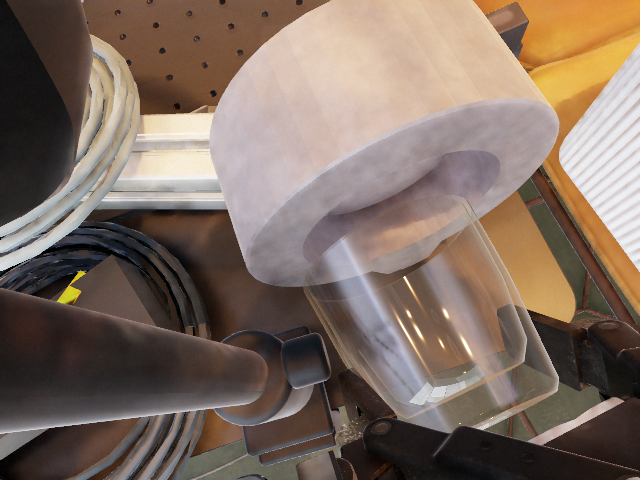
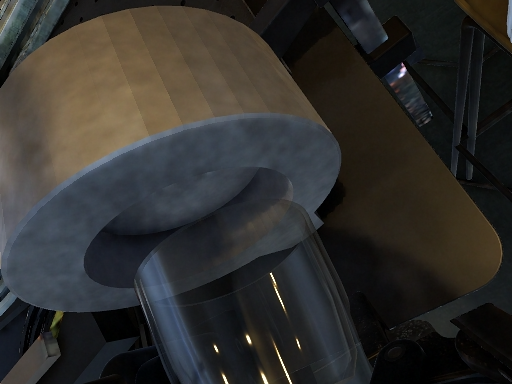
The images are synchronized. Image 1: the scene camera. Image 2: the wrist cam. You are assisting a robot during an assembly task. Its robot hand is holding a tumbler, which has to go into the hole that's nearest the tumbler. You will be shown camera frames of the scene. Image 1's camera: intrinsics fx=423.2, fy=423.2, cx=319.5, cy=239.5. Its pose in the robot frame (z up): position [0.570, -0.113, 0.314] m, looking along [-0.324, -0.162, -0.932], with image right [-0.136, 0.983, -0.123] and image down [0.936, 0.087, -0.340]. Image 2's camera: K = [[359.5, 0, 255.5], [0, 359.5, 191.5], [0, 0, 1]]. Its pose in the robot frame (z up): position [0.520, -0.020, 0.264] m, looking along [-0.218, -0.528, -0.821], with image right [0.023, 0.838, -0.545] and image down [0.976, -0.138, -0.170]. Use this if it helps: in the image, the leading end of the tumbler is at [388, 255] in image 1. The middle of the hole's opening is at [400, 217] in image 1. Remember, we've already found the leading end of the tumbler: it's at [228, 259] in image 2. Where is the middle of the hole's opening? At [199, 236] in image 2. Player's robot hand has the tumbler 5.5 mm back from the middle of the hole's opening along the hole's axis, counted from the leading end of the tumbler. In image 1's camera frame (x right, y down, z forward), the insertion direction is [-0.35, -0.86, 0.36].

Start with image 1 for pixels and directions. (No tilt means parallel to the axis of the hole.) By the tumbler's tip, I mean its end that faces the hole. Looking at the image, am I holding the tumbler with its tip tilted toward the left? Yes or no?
Yes
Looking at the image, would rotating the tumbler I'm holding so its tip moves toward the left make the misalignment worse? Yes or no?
Yes
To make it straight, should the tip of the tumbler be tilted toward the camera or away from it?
The tip should be tilted 5° toward the camera.
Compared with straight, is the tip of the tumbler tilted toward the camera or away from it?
The tip is tilted 5° away from the camera.
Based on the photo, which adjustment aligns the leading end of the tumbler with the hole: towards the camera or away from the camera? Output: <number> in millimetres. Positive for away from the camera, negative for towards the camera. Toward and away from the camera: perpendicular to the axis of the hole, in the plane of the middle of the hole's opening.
-20.5
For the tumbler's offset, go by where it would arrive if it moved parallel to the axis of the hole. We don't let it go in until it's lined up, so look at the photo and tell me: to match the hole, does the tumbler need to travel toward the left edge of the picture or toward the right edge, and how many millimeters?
Toward the right edge, 10.7 mm
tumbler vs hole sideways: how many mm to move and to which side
10.7 mm, right
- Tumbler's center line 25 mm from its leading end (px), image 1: [417, 307]
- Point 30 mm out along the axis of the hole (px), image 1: [436, 290]
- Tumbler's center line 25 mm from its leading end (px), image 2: [252, 314]
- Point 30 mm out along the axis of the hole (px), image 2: [230, 312]
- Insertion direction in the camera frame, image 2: [-0.42, -0.79, 0.44]
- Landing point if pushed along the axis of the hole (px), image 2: [223, 248]
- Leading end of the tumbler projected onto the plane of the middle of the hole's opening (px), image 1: [382, 244]
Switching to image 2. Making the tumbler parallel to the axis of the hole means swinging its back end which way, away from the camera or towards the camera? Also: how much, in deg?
7° away
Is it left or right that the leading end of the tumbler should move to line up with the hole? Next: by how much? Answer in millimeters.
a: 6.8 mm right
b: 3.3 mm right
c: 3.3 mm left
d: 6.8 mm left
d
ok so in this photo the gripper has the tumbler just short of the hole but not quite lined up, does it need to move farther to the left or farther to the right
farther to the left
